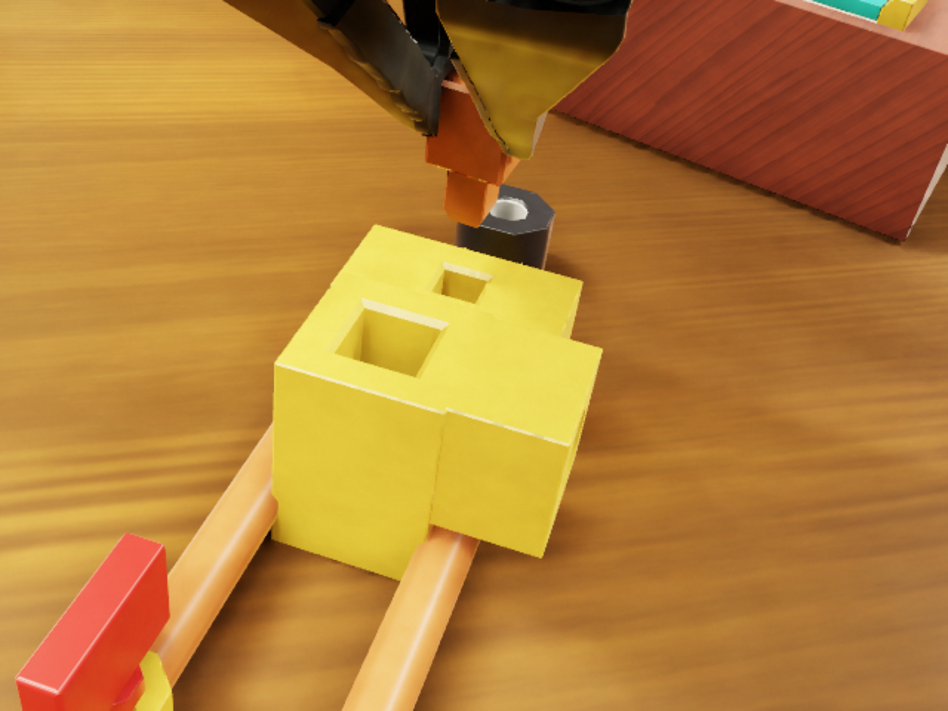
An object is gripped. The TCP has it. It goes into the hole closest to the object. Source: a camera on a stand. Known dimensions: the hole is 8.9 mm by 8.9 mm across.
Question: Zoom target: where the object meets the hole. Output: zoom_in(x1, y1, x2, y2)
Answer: zoom_in(320, 70, 590, 340)
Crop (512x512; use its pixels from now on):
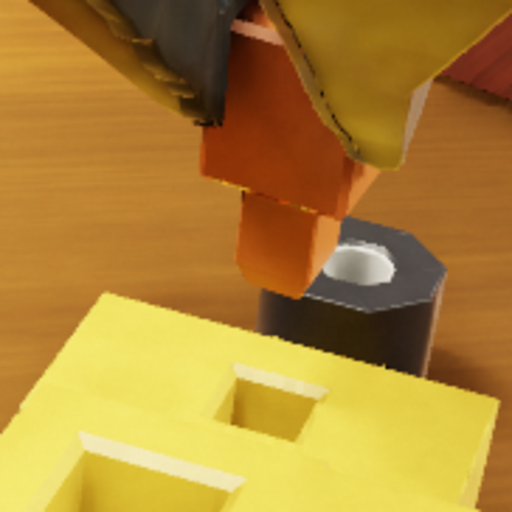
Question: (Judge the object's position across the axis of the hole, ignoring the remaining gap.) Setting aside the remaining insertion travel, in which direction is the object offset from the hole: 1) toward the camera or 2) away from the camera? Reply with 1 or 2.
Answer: 2
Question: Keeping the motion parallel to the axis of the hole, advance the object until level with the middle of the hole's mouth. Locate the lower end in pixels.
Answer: (268, 372)
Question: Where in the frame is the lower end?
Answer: (282, 278)
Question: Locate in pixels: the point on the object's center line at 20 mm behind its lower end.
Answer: (306, 102)
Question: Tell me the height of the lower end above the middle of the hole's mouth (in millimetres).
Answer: 11 mm
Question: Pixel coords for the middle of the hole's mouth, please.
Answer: (266, 402)
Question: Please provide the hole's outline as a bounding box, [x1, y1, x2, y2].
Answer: [206, 366, 324, 440]
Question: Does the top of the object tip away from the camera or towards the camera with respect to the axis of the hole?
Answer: Towards
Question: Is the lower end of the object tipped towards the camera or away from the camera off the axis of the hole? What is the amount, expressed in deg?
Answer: Away, 3 degrees
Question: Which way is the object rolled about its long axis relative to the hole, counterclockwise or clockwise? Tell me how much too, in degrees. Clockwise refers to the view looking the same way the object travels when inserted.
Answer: Clockwise, 5 degrees
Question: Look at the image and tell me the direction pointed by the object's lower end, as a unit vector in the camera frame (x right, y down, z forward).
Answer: [-0.11, 0.74, 0.66]
